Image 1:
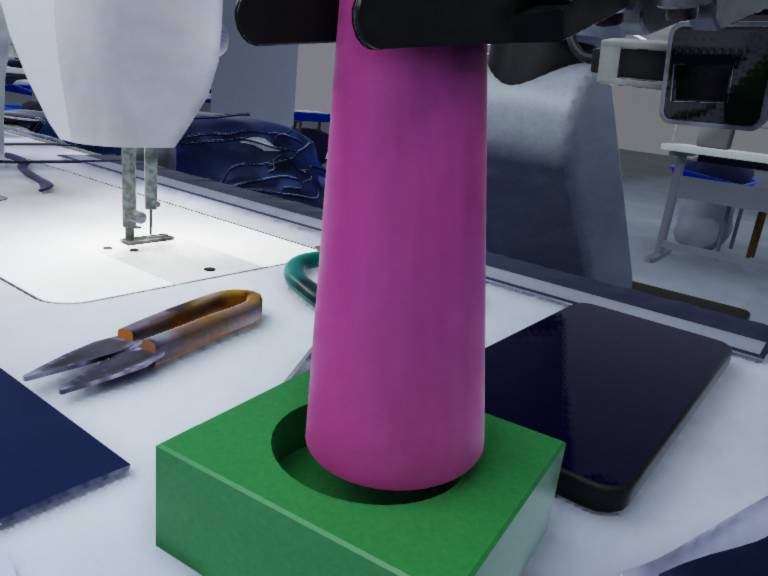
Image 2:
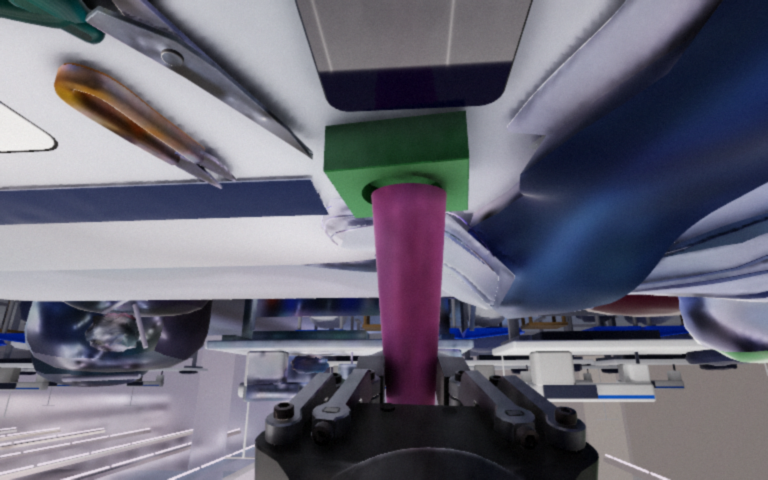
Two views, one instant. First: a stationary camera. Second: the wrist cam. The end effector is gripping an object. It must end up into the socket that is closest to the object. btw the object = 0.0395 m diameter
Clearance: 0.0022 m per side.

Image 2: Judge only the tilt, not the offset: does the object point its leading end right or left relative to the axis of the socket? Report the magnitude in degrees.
1° right

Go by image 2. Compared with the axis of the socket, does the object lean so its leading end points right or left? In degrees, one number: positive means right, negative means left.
1

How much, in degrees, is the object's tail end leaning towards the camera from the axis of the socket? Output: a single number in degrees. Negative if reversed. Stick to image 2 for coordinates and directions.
-6

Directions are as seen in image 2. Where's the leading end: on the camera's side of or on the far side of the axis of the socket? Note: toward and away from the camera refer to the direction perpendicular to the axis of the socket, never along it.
camera's side

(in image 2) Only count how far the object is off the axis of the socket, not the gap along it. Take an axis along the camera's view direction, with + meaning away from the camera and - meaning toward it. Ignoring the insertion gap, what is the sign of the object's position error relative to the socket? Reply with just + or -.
-

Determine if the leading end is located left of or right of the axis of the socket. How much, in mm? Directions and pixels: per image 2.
3.4 mm right

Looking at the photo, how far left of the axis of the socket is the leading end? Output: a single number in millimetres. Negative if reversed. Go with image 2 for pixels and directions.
-3.4
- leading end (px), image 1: (394, 431)
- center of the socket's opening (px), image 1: (370, 442)
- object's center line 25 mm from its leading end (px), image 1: (399, 330)
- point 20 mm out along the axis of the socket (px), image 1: (380, 360)
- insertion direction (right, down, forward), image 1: [-0.11, 0.95, 0.29]
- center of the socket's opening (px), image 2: (402, 194)
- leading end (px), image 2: (408, 195)
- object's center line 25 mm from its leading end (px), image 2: (409, 242)
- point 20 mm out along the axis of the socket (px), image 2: (402, 228)
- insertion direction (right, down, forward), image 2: [0.00, -0.95, 0.32]
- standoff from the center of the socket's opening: 2.8 mm
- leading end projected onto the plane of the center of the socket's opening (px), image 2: (408, 190)
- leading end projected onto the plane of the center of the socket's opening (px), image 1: (393, 443)

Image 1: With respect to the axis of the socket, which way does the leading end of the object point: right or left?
right

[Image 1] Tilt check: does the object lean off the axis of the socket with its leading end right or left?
right
